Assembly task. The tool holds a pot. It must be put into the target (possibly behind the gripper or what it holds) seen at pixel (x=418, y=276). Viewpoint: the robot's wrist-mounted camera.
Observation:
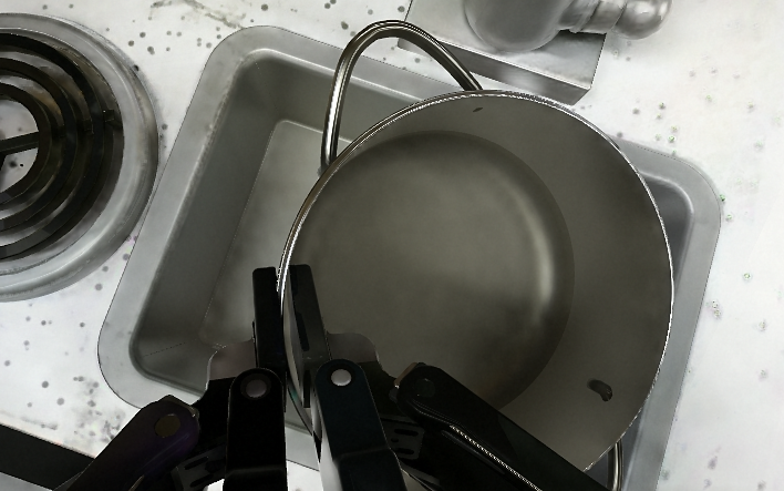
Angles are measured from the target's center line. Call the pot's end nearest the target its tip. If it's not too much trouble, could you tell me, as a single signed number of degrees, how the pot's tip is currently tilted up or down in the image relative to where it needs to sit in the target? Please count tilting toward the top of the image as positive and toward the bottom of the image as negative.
+10°

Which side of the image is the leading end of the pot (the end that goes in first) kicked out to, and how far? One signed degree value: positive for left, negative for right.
11°

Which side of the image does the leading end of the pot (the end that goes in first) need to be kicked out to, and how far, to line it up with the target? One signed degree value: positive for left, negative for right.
-11°
